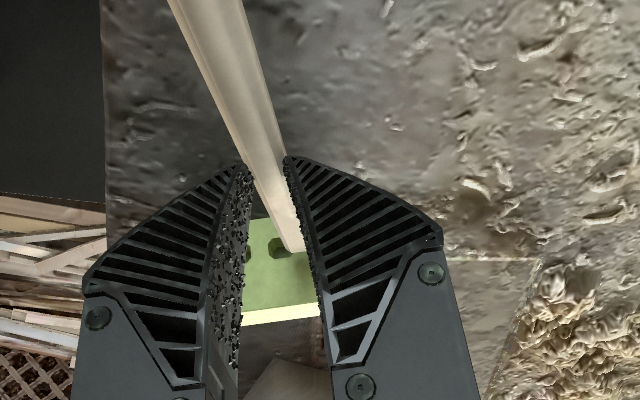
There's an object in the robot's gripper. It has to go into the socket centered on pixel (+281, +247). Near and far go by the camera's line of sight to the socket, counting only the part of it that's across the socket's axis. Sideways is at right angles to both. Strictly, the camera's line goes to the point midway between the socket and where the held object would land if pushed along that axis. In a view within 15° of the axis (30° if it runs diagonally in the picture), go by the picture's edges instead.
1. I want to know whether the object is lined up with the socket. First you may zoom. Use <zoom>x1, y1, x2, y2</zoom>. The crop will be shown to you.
<zoom>260, 160, 380, 280</zoom>
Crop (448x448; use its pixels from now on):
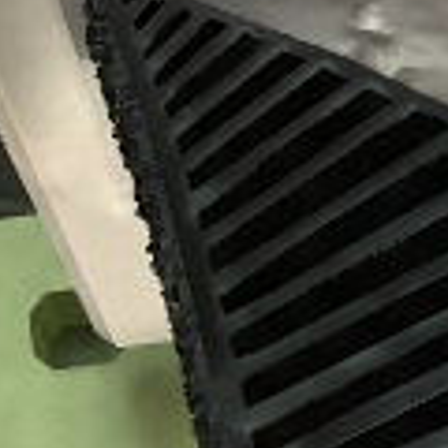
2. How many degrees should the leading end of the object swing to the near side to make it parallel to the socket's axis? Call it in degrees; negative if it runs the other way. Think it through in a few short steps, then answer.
If it were straight, the object would be seen about 18° from end-on
It's seen about 13° from end-on
Its rear end leans 18 - 13 = 5° to the near side, so its leading end points to the far side
So: 5
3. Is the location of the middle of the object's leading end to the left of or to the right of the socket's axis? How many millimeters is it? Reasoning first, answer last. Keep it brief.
Leading end at (140, 306), socket at (78, 327)
Gap along the axis ≈ 13.1 mm
Pushed straight in, it lands at (153, 338)
Its miss has a component of 63.2 px right
Scale that way ≈ 8.59 px/mm
Offset = 63.2 / 8.59 = 7.4 mm
So: Right, 7.4 mm
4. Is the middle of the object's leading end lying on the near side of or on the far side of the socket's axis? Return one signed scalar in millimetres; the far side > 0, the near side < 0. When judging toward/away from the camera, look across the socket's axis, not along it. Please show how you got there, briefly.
Leading end at (140, 306), socket at (78, 327)
Gap along the axis ≈ 13.1 mm
Pushed straight in, it lands at (153, 338)
Its miss has a component of 41.2 px to the near side
Scale that way ≈ 8.18 px/mm
Offset = 41.2 / 8.18 = 5.0 mm
So: -5.0
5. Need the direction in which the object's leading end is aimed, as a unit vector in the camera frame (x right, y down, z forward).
[0.05, 0.28, 0.96]
